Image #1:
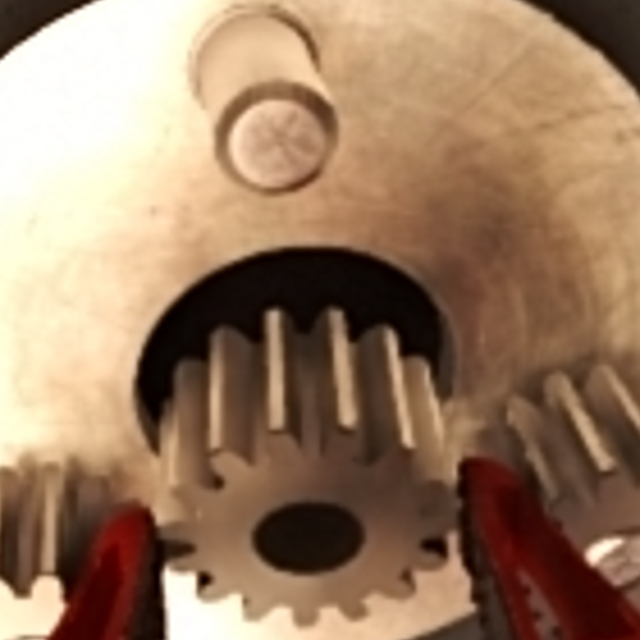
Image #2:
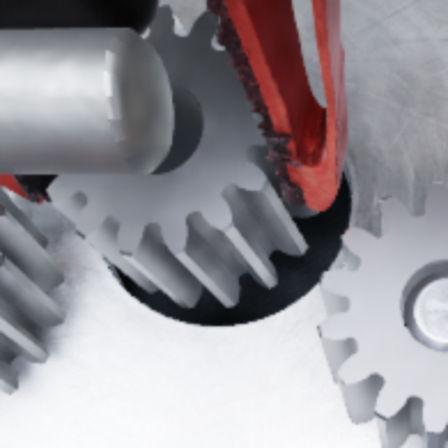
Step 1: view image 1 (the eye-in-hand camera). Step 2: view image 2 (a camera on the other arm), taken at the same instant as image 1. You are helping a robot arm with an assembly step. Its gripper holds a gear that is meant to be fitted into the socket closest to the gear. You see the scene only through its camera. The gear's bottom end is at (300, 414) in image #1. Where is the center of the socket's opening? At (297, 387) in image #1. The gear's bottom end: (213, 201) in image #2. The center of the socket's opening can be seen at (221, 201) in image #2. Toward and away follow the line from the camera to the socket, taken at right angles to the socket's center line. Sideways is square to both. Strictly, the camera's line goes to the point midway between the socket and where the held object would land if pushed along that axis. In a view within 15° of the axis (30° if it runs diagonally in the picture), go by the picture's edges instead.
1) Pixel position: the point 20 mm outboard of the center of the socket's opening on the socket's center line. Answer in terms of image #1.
(318, 470)
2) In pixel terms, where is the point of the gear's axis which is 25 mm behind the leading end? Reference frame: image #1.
(308, 536)
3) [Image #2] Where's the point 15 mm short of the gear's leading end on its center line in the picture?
(182, 161)
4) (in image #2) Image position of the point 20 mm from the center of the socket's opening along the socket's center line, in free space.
(195, 142)
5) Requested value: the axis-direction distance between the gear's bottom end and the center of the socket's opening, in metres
0.0040 m
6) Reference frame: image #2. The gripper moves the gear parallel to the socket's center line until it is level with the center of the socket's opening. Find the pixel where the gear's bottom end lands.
(218, 212)
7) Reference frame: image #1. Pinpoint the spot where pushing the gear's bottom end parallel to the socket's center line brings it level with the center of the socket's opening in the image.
(297, 399)
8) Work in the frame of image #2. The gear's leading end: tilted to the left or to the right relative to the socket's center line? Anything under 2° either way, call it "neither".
right
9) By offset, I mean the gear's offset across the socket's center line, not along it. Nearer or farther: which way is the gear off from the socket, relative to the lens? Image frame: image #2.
Nearer
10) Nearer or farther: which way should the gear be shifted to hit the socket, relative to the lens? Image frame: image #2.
Farther
